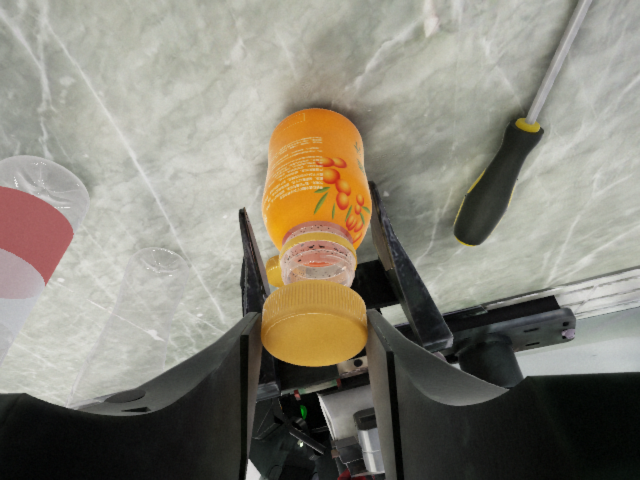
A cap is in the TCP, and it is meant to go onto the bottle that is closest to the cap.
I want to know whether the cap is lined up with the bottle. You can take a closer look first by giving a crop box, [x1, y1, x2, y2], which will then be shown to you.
[170, 120, 420, 370]
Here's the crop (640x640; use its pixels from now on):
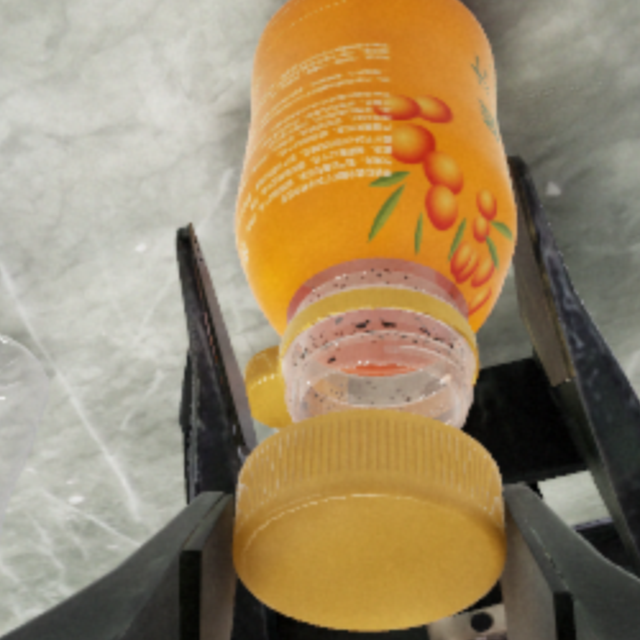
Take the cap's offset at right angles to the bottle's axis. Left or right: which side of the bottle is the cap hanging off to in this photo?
left
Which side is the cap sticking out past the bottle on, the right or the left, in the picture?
left
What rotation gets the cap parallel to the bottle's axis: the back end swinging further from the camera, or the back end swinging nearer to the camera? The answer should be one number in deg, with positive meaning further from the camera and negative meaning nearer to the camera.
5
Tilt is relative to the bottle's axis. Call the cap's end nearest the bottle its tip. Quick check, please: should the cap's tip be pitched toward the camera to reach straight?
Yes
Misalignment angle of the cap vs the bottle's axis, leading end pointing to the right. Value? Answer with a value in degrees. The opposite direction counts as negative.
0
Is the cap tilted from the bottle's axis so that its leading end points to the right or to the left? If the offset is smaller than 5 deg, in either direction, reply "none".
none
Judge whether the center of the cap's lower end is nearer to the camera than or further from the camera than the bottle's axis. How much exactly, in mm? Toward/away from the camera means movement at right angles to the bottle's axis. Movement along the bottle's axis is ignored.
Nearer, 22.9 mm
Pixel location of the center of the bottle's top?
(379, 414)
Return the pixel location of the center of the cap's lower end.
(369, 493)
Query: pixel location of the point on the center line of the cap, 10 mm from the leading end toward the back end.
(369, 550)
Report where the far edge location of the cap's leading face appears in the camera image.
(371, 563)
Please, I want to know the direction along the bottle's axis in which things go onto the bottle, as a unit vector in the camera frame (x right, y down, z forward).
[-0.02, -0.75, 0.66]
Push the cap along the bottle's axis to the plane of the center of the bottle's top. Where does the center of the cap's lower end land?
(368, 339)
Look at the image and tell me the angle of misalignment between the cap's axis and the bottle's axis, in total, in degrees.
5 deg
